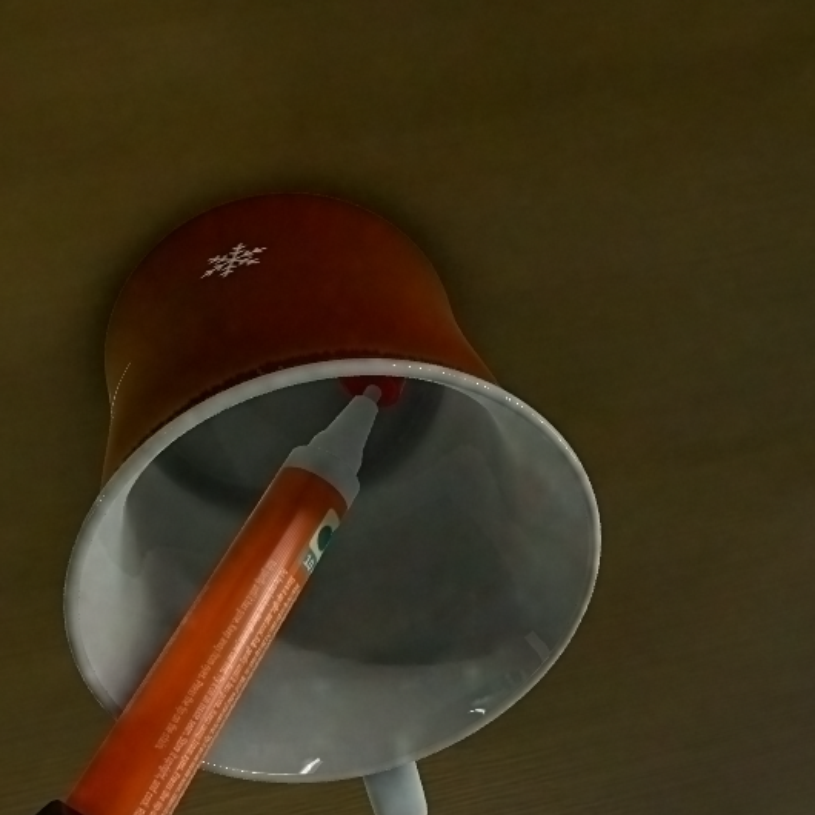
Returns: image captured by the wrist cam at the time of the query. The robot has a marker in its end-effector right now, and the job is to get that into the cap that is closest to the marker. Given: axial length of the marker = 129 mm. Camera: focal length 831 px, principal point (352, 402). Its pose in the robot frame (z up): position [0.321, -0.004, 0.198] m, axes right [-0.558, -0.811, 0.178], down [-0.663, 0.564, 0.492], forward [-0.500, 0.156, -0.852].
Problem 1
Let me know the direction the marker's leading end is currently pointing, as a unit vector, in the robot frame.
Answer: [-0.04, -0.69, -0.72]
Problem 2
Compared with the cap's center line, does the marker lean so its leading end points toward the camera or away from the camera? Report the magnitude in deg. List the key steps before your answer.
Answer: Leading end at (375, 388)
50 mm back along its center line: (264, 570)
If it were straight, that would be at (280, 576)
The difference has a component of 2.3 px away from the camera
At about 1.84 px/mm, that's 2.3 / 1.84 = 1.2 mm
Its back end leans asin(1.2 / 50) = 1° that way, so its leading end points toward the camera
Answer: toward, 1°
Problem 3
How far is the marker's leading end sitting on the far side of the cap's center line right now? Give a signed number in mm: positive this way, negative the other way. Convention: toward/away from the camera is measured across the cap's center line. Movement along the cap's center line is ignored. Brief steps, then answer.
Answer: Leading end at (375, 388), cap at (368, 385)
Gap along the axis ≈ 1.6 mm
Pushed straight in, it lands at (378, 383)
Its miss has a component of 6.2 px toward the camera
Scale that way ≈ 2.5 px/mm
Offset = 6.2 / 2.5 = 2.5 mm
Answer: -2.5
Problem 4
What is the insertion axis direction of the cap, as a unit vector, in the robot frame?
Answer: [0.00, -0.65, -0.76]
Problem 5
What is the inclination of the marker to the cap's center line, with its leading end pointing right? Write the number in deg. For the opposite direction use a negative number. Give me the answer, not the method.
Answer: 4
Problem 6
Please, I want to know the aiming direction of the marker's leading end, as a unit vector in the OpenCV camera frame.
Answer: [0.45, -0.72, 0.53]
